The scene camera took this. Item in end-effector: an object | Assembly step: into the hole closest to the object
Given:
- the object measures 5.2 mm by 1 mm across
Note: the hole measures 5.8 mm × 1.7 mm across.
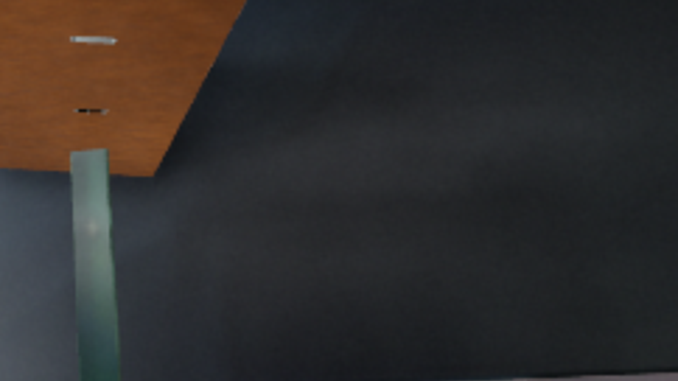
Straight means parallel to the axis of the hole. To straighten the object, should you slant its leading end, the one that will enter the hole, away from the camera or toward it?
away
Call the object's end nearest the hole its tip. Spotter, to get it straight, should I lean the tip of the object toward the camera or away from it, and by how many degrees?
Away from the camera, 7°
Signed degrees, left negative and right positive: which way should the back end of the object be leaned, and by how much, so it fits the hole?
-5°
